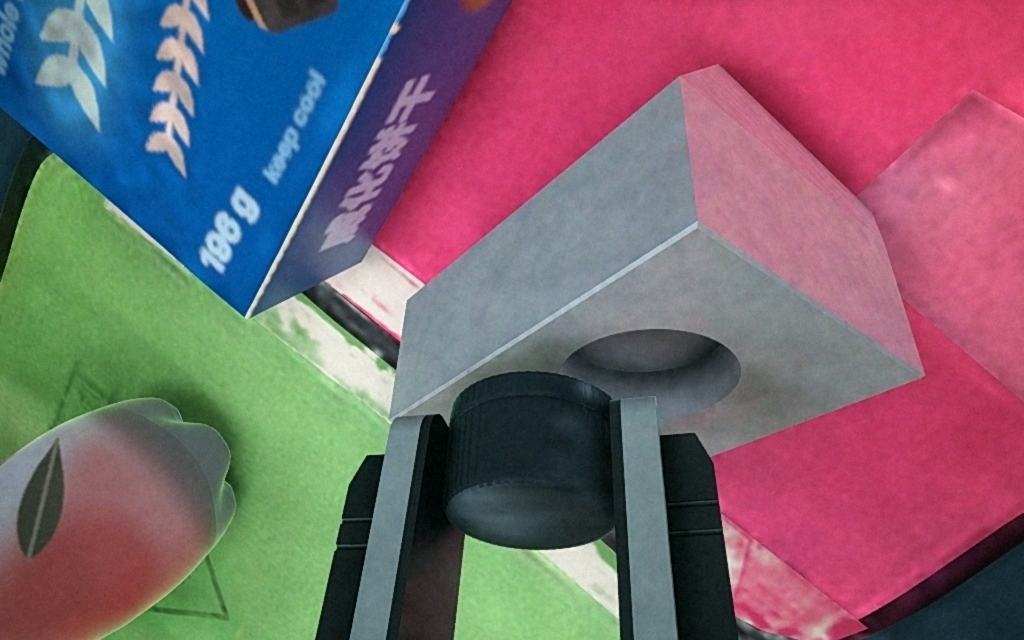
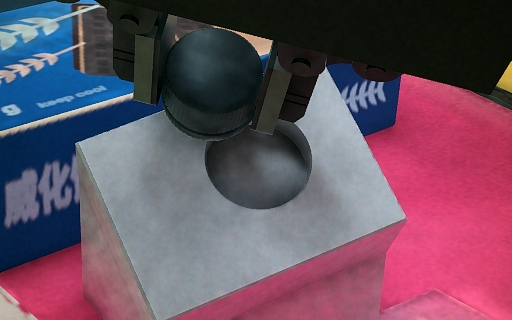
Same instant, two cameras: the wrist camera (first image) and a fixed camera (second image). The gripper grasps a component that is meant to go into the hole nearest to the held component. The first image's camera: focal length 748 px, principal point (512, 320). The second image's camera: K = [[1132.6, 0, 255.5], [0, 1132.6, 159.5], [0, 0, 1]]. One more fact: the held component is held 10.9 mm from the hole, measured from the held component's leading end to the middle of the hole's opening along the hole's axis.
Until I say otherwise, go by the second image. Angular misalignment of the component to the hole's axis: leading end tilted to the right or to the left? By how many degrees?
1 degree left
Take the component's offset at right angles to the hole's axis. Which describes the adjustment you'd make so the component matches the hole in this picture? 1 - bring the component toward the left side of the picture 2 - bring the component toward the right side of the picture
2
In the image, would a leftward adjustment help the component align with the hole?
No
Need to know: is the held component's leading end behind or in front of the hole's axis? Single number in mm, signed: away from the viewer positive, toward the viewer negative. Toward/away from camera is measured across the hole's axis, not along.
+10.7
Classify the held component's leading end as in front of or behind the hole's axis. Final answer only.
behind
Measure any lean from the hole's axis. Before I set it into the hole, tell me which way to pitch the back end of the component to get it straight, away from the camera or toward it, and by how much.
Toward the camera by 3°
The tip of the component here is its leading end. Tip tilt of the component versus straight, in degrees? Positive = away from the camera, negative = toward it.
-3°
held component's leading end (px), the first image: (536, 415)
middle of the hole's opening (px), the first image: (648, 379)
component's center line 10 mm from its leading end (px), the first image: (534, 470)
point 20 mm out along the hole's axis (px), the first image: (655, 484)
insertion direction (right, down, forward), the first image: [0.04, -0.82, 0.57]
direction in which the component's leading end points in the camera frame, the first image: [0.05, -0.79, 0.61]
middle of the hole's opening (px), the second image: (258, 158)
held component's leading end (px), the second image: (209, 98)
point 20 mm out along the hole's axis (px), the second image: (266, 130)
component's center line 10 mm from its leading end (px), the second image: (212, 81)
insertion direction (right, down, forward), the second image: [-0.10, 0.39, 0.92]
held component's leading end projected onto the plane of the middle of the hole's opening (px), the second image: (207, 114)
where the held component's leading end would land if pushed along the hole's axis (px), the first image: (538, 359)
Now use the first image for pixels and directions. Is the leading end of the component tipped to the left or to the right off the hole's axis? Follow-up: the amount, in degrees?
0 degrees
